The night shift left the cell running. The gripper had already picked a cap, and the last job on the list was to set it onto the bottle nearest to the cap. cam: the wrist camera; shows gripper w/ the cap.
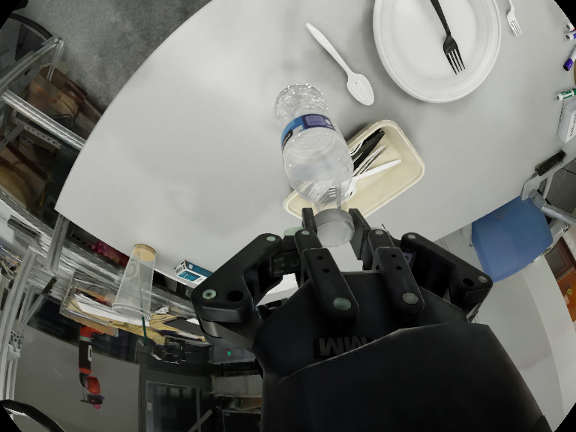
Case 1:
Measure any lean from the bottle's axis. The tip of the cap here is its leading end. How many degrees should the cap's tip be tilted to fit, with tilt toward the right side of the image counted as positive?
-5°

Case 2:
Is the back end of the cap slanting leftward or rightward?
It slants leftward.

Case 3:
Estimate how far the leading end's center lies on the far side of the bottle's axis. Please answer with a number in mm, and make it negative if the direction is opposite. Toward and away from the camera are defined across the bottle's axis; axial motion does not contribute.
-3.3

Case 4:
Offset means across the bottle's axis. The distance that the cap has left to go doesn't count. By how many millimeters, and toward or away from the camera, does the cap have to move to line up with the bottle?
3.3 mm away from the camera.

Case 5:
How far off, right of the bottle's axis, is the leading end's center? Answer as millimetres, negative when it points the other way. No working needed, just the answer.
-3.2

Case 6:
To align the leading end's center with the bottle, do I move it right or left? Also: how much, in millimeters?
3.2 mm right
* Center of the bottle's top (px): (332, 208)
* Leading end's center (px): (331, 221)
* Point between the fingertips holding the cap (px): (329, 219)
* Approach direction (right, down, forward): [-0.10, -0.76, 0.65]
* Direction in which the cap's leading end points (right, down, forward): [0.00, -0.76, 0.65]
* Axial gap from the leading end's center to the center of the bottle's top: 14.6 mm
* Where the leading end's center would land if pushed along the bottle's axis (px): (327, 206)
